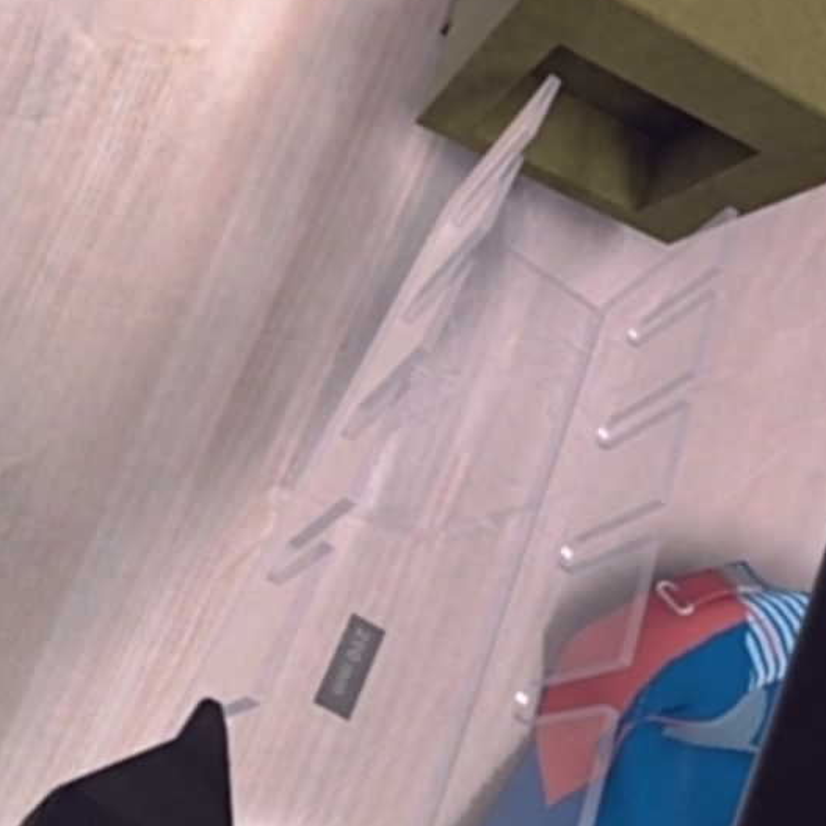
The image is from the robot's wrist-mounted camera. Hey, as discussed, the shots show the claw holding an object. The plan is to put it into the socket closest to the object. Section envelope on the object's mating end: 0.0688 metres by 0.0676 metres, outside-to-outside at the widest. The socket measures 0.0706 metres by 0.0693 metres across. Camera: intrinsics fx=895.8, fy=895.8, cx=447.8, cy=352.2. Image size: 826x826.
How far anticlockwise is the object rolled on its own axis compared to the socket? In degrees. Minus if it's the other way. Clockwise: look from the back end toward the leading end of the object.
0

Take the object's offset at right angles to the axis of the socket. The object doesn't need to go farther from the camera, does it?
No, it doesn't.

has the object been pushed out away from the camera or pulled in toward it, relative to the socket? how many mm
pushed out away from the camera, 3 mm

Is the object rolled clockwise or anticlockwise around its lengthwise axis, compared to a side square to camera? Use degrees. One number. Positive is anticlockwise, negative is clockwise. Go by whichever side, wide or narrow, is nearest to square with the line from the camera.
-19

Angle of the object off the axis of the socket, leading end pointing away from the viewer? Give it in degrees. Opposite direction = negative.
+24

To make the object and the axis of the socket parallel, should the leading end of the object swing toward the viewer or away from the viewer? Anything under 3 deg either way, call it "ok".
Toward
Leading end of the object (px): [579, 209]
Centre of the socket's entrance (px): [602, 140]
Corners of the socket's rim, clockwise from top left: [467, 131], [558, 43], [762, 152], [635, 213]
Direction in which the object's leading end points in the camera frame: [0.34, -0.74, 0.58]
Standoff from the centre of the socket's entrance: 23 mm
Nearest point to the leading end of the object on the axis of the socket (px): [582, 206]
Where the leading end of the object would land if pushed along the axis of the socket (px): [600, 144]
